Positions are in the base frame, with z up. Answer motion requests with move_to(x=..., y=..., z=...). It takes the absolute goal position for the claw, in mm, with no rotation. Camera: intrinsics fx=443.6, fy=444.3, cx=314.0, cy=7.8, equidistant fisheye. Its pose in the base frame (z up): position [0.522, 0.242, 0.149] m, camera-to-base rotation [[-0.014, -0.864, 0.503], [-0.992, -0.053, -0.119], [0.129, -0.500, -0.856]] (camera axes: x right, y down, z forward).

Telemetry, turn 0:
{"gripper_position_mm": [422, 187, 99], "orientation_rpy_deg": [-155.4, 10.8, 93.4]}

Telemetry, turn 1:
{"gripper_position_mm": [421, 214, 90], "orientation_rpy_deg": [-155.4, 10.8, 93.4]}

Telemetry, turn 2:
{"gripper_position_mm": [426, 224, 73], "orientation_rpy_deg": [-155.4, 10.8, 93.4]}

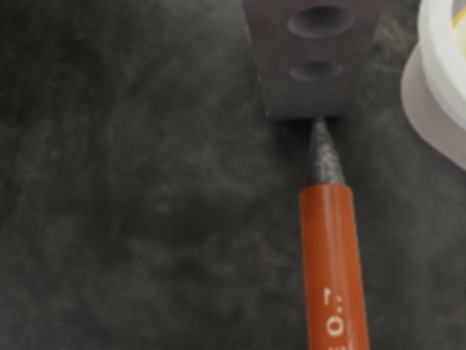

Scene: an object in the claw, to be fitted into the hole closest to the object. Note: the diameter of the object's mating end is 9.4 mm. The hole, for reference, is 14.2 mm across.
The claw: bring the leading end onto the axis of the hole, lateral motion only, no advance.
move_to(x=426, y=223, z=73)

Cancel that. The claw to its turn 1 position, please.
move_to(x=421, y=214, z=90)
